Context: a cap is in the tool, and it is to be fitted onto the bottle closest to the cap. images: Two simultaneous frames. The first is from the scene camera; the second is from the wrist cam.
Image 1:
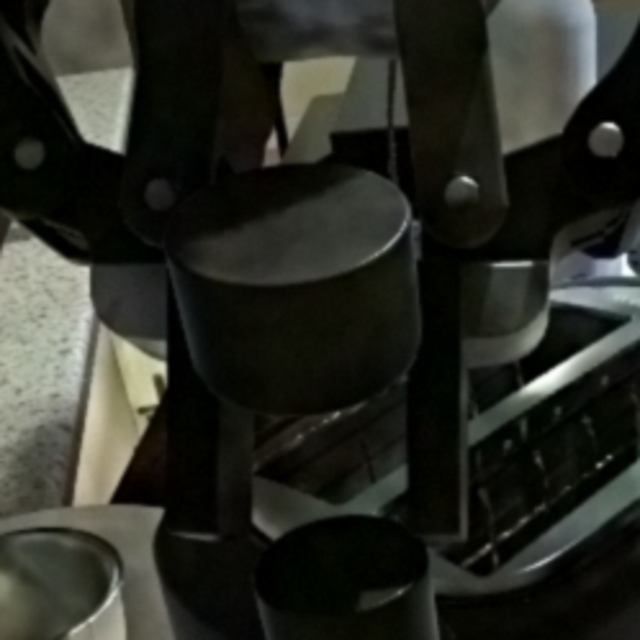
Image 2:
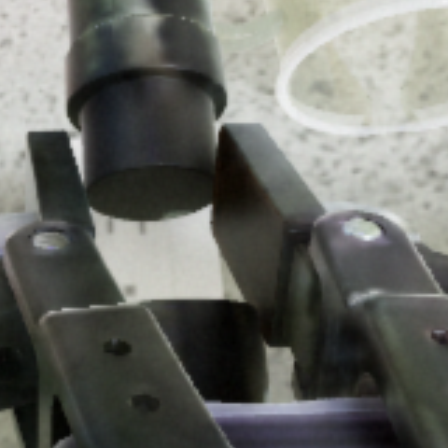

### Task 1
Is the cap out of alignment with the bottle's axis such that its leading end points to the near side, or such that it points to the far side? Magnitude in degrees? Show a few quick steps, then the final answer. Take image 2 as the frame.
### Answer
If it were straight, the cap would be seen about 72° from end-on
It's seen about 81° from end-on
Its back end leans 81 - 72 = 9° to the far side, so its leading end points to the near side
So: 9° to the near side
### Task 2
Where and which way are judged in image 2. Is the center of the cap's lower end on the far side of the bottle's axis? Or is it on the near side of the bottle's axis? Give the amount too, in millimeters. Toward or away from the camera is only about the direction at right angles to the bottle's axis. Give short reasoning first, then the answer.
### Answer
Image 2: leading end at (162, 313), bottle at (151, 196)
Image 1: leading end at (309, 351), bottle at (339, 561)
Let g be the gap along the axis, d the offset away from image 2's camera, and s the offset to the right in image 2
s ≈ 0.3 mm
In image 2 it looks 18.7 mm out along the axis: 0.91 g + 0.42 d = 18.7
In image 1 it looks 28.3 mm out along the axis: 0.82 g - 0.57 d - 0.03 s = 28.3
Solving: g = 26.1 mm, d = -12.1 mm
So: 12.1 mm to the near side
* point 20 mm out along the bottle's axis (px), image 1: (317, 435)
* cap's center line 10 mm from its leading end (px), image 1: (297, 284)
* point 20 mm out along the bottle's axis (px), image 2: (159, 301)
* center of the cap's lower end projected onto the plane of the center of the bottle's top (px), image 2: (151, 166)
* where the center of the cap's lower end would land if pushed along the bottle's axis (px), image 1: (337, 514)
